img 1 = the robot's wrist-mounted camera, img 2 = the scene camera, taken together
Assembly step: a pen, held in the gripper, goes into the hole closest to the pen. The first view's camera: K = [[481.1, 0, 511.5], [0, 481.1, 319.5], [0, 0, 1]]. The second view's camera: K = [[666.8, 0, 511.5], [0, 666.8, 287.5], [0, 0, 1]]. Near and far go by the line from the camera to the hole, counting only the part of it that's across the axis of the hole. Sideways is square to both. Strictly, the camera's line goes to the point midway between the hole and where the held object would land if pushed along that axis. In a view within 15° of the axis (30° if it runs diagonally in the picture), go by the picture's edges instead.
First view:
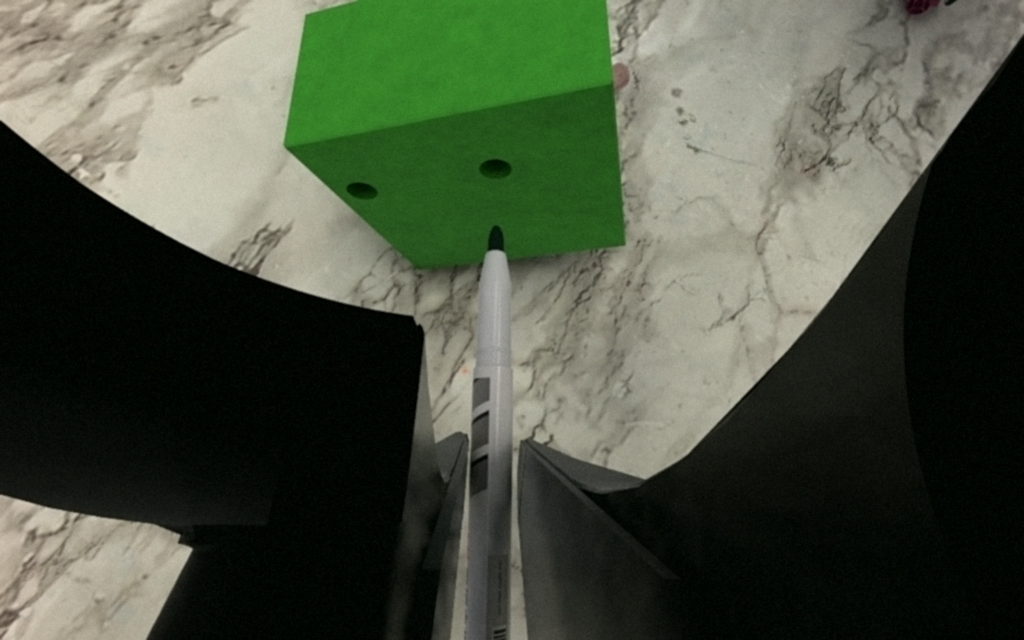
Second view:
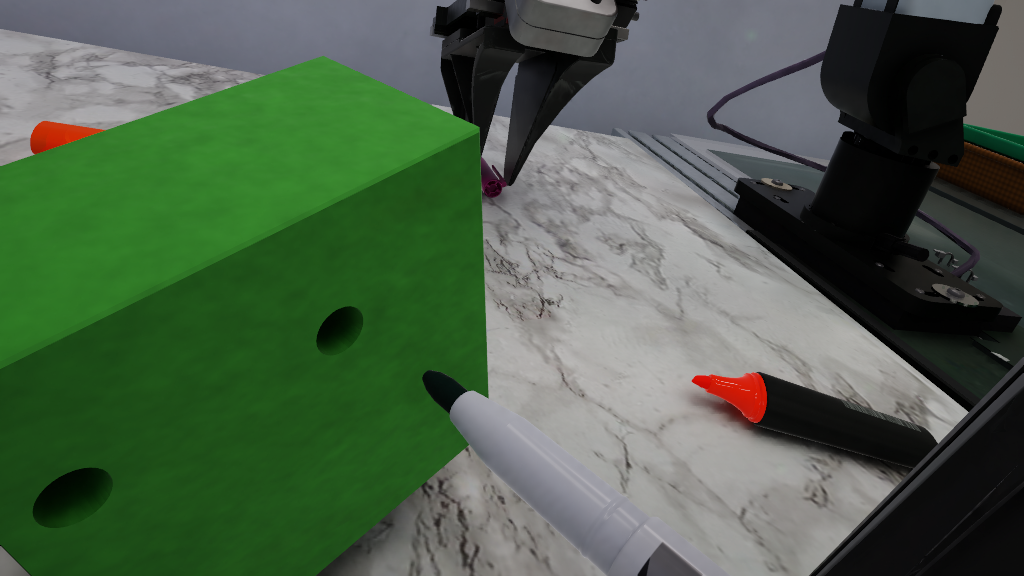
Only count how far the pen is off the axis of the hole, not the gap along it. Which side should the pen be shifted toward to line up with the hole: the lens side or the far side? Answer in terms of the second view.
the far side

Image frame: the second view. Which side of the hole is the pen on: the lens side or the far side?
the lens side

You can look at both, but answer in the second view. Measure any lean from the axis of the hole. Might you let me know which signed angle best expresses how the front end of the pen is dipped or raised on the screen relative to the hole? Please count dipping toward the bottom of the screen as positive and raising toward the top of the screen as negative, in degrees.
-2°

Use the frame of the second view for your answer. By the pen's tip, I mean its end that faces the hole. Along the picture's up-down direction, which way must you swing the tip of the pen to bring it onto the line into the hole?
Downward

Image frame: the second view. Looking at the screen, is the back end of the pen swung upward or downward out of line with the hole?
downward

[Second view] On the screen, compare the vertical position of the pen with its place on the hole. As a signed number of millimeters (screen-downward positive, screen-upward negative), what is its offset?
-3 mm

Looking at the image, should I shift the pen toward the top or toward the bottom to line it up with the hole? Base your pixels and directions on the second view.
Shift it toward the bottom of the image.

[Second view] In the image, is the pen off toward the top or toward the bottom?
Top
